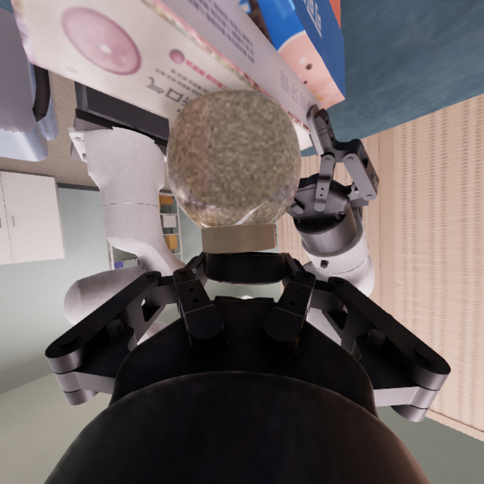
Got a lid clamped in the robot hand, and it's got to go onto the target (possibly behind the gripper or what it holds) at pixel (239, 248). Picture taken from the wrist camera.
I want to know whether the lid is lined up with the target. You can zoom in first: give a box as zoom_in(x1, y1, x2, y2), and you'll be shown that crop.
zoom_in(160, 190, 300, 330)
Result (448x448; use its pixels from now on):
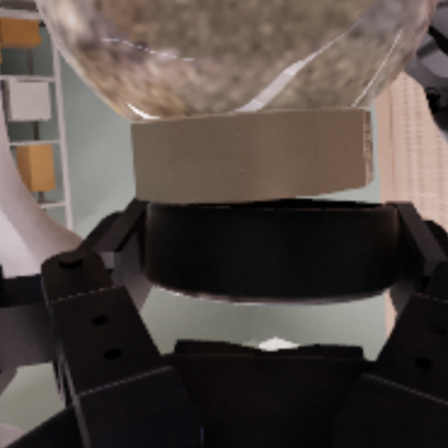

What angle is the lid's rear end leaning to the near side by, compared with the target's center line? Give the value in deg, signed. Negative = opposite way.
5

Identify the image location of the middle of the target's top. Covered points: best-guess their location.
[254, 186]

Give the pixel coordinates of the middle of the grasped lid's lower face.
[272, 202]

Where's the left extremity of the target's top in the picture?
[136, 193]

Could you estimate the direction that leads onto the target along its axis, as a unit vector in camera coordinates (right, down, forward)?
[-0.06, -1.00, -0.06]

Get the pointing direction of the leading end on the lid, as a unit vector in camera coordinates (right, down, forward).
[0.02, -1.00, 0.02]

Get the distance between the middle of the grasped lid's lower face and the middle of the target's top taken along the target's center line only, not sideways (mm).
5.3

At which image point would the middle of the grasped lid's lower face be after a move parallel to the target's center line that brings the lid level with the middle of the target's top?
[270, 182]

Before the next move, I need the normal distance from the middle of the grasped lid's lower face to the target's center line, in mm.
11.0
